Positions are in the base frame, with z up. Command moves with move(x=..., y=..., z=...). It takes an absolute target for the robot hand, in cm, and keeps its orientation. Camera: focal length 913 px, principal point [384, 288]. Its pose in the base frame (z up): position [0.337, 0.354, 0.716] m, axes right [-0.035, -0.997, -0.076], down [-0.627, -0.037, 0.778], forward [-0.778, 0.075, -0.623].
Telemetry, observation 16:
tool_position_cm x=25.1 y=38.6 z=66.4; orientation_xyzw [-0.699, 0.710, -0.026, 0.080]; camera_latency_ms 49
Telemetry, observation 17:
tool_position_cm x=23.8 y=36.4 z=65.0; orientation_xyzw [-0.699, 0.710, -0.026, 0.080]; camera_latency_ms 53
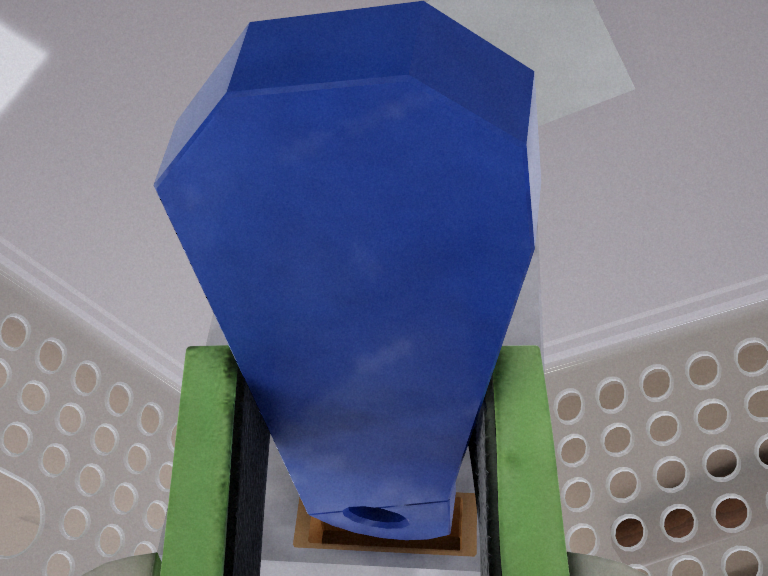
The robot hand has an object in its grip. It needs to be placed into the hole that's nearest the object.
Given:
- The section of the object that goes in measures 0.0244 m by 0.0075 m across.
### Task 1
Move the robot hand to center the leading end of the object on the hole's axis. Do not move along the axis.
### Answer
move(x=23.8, y=36.4, z=64.9)

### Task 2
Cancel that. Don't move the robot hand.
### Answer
move(x=23.8, y=36.4, z=65.0)
